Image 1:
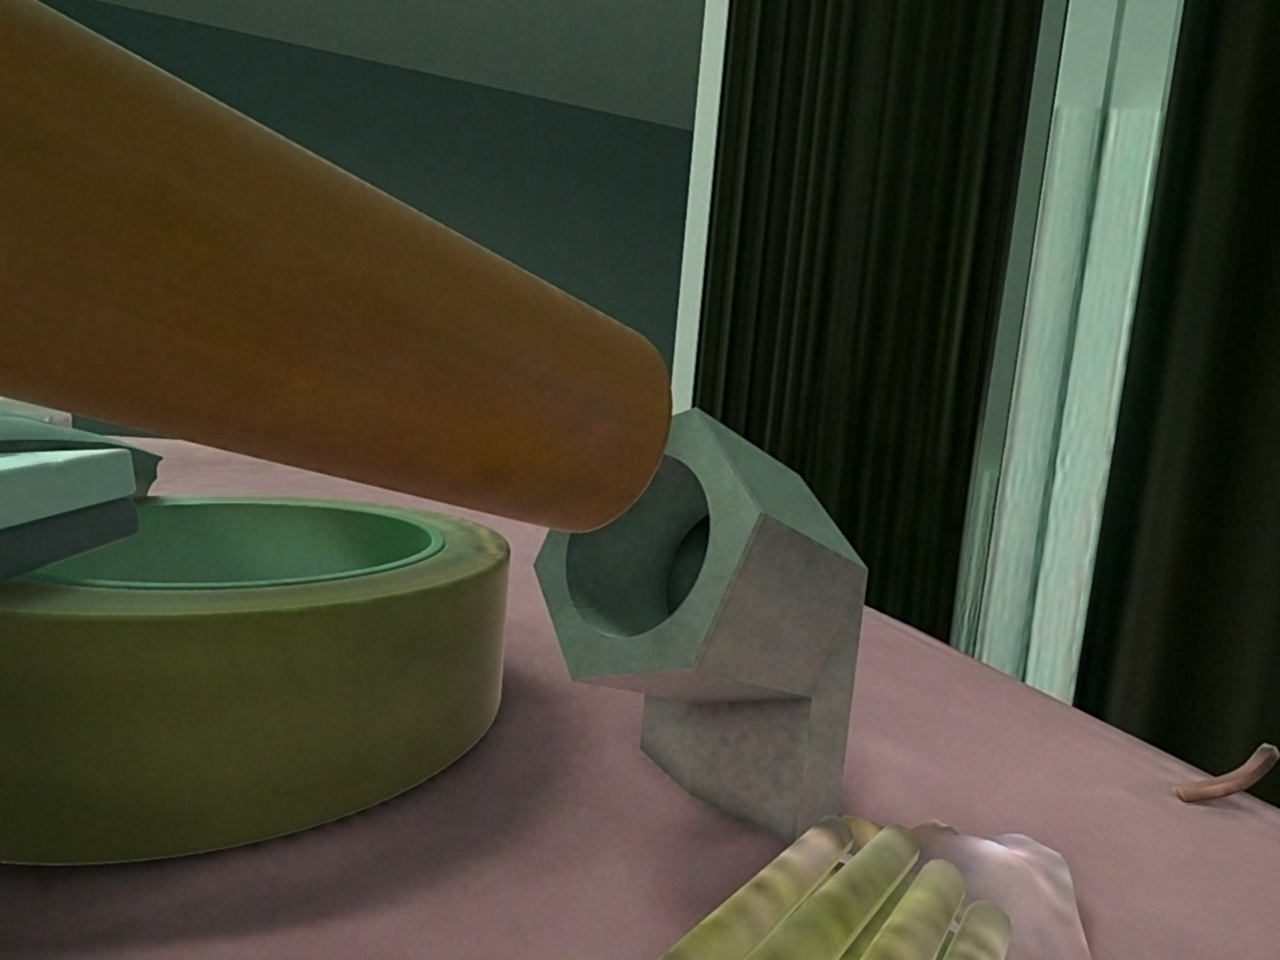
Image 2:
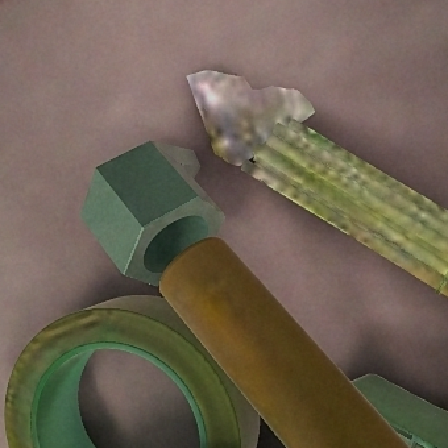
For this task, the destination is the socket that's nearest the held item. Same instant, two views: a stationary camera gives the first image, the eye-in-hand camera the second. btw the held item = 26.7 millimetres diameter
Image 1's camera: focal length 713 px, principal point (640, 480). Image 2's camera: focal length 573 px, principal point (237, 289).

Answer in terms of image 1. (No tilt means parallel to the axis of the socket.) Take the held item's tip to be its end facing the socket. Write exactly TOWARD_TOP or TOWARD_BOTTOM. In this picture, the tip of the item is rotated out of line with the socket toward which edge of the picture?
TOWARD_TOP
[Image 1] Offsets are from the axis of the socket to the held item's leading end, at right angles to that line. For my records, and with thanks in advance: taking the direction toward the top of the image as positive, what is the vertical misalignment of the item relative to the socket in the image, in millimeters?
+11.6 mm
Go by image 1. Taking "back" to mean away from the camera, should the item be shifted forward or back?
back
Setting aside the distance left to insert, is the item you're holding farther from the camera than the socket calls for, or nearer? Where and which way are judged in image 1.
Nearer
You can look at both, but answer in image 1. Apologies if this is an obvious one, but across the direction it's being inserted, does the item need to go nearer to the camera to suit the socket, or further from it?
further
